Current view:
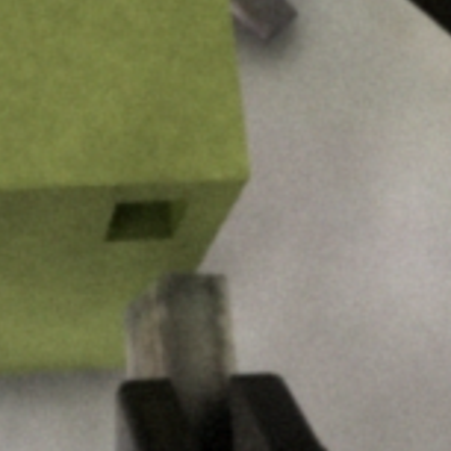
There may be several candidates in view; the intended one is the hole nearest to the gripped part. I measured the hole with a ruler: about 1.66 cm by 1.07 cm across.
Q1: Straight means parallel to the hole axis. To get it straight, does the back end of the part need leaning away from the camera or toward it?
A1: Away from the camera

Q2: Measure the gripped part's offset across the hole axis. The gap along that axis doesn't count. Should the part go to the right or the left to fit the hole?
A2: It should go to the left.

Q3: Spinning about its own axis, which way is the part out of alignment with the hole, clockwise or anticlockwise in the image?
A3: It's out clockwise.

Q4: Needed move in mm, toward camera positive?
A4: 3.2 mm
